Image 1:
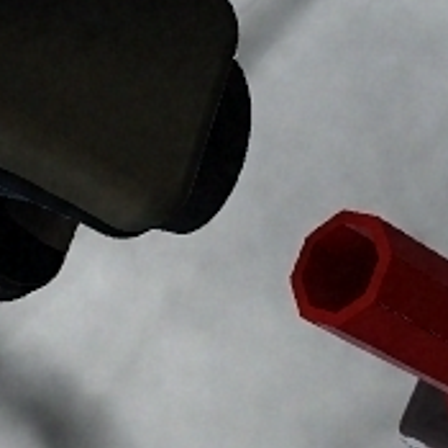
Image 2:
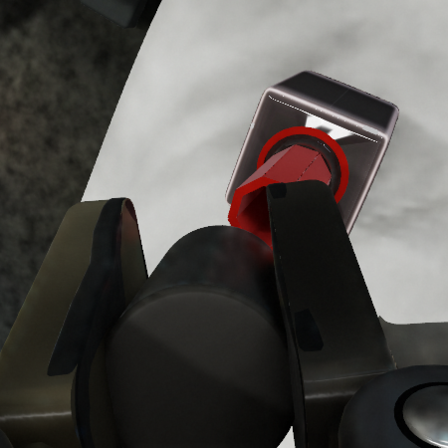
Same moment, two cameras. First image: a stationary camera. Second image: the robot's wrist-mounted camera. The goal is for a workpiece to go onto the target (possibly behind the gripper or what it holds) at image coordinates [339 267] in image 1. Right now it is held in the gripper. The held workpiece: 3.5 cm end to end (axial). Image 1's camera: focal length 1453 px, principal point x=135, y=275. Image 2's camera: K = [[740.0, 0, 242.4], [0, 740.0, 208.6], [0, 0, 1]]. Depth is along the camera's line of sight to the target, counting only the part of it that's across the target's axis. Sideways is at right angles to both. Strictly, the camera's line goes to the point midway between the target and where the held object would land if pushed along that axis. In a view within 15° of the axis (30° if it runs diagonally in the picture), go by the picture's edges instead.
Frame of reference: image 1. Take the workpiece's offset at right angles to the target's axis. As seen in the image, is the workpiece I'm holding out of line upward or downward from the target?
upward
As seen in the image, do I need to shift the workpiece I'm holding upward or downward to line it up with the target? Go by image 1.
downward
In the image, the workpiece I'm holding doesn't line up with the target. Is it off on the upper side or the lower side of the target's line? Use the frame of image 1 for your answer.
upper
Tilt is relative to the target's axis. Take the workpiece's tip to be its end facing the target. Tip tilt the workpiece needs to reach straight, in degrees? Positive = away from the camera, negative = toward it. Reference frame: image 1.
+6.4°
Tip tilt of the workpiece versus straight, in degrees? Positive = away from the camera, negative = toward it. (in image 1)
-6.4°
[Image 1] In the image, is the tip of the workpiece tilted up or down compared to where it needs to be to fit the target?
up
